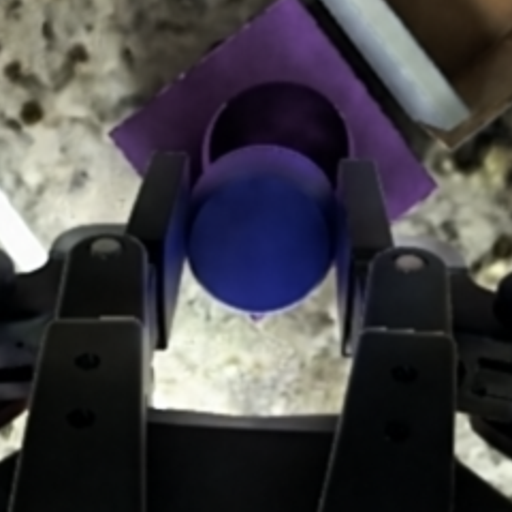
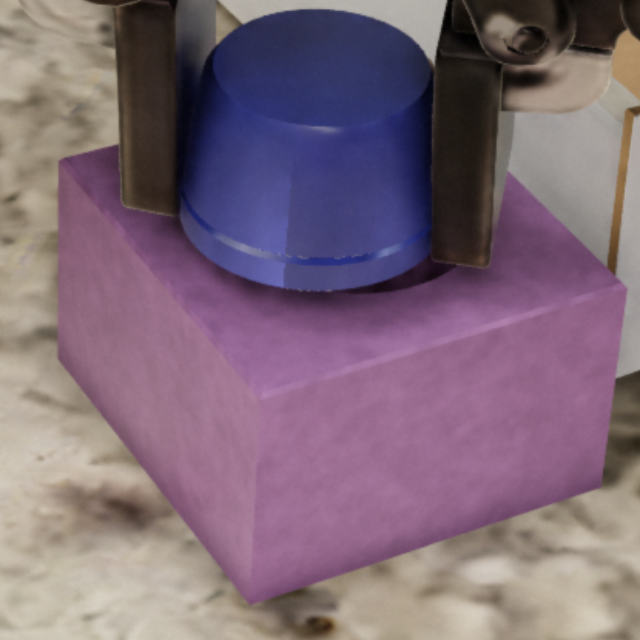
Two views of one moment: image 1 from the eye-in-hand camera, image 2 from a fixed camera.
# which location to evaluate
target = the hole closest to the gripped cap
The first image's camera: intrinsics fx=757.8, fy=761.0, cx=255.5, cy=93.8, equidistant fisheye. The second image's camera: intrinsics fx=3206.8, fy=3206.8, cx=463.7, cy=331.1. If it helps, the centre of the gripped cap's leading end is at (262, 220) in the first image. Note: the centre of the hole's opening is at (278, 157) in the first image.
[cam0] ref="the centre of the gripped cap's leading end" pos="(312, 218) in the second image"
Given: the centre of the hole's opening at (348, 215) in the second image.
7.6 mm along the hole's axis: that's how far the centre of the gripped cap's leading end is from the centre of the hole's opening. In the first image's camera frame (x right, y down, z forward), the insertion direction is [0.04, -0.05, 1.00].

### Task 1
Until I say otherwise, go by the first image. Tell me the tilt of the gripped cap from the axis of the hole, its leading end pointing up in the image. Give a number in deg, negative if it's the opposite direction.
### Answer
1

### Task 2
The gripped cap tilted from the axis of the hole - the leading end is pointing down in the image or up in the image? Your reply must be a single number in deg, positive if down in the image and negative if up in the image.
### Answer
-1

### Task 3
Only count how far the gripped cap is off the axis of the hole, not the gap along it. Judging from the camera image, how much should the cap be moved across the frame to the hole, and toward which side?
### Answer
3 mm toward the right

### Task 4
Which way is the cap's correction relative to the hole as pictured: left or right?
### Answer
Right
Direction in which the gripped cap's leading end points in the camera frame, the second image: [-0.07, 0.79, 0.61]

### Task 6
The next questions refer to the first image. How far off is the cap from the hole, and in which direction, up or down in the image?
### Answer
12 mm down
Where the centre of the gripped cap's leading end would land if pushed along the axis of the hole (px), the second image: (309, 269)

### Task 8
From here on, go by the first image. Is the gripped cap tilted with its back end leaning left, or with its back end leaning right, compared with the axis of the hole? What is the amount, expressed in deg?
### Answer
0°
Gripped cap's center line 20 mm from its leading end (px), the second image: (320, 77)
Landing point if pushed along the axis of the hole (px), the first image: (263, 213)
